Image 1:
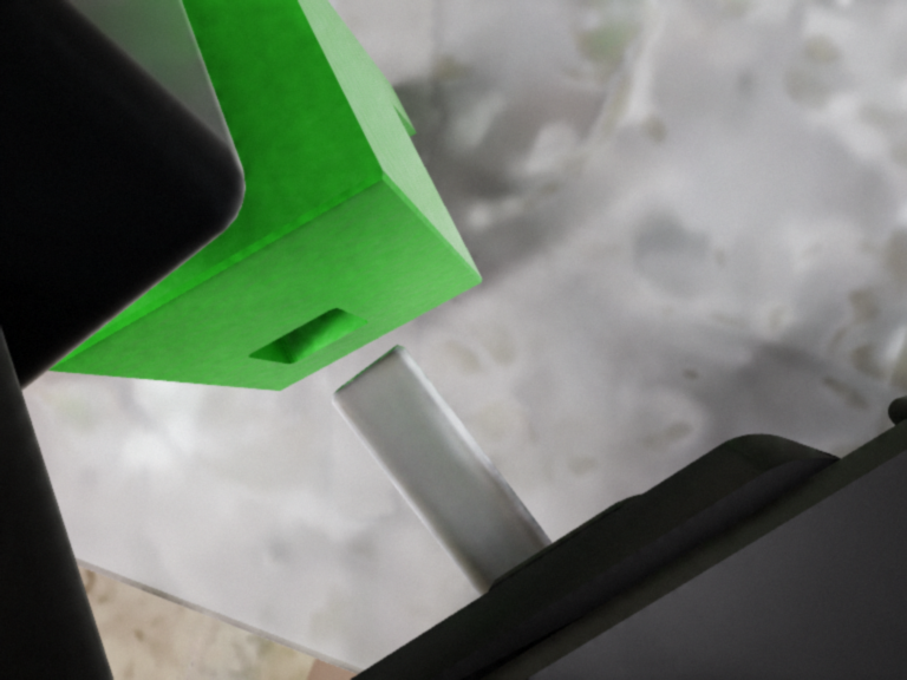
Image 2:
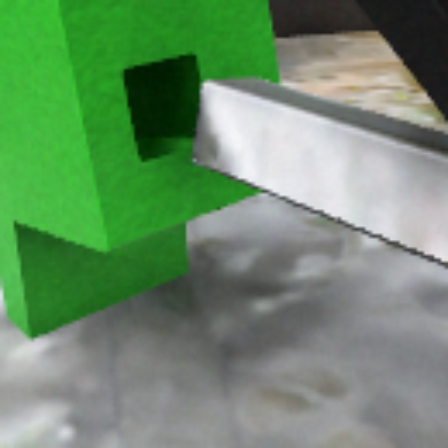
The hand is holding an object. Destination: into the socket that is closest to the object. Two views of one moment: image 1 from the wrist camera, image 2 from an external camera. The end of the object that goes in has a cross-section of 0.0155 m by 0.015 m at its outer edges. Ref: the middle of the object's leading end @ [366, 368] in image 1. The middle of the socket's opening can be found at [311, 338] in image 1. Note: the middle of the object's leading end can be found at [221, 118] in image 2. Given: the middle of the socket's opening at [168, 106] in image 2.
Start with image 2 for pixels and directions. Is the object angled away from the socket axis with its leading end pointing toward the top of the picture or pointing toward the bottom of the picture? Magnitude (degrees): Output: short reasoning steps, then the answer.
Leading end at [221, 118]
30 mm back along its center line: [363, 168]
If it were straight, that would be at [344, 123]
The difference has a component of 46.1 px toward the bottom of the picture
At about 6.52 px/mm, that's 46.1 / 6.52 = 7.1 mm
Its tail end leans asin(7.1 / 30) = 14° that way, so its leading end points toward the top of the picture
=> up, 14 degrees

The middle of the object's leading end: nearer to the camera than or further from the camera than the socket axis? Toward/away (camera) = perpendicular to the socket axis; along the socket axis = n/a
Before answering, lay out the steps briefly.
Image 2: leading end at [221, 118], socket at [168, 106]
Image 1: leading end at [366, 368], socket at [311, 338]
Let g be the gap along the axis, d the offset away from image 2's camera, and s the offset downward in image 2
s ≈ 1.8 mm
In image 2 it looks 9.7 mm out along the axis: 0.56 g + 0.83 d - 0.01 s = 9.7
In image 1 it looks 8.4 mm out along the axis: 0.96 g - 0.02 d + 0.27 s = 8.4
Solving: g = 8.4 mm, d = 6.1 mm
=> further

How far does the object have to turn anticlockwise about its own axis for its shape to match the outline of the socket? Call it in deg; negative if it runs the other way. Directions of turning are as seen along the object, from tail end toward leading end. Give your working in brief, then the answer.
Across its leading end, its midline runs from [215, 158] to [228, 77]
Matched to the socket, that would run from [220, 156] to [222, 78]
So it's rolled about 11° clockwise
=> 11

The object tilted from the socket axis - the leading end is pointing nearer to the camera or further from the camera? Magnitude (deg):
nearer, 12 degrees

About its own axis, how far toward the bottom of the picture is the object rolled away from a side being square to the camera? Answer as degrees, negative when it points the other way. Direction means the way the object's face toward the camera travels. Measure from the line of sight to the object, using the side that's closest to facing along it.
17
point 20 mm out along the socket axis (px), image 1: [360, 445]
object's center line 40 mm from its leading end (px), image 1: [505, 550]
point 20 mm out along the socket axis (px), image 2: [236, 108]
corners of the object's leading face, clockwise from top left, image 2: [200, 78], [254, 75], [241, 153], [187, 162]
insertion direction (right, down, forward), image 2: [-0.58, -0.05, 0.81]
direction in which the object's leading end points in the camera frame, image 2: [-0.72, -0.29, 0.64]
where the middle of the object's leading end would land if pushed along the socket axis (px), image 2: [194, 117]
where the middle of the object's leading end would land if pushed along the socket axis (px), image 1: [346, 325]
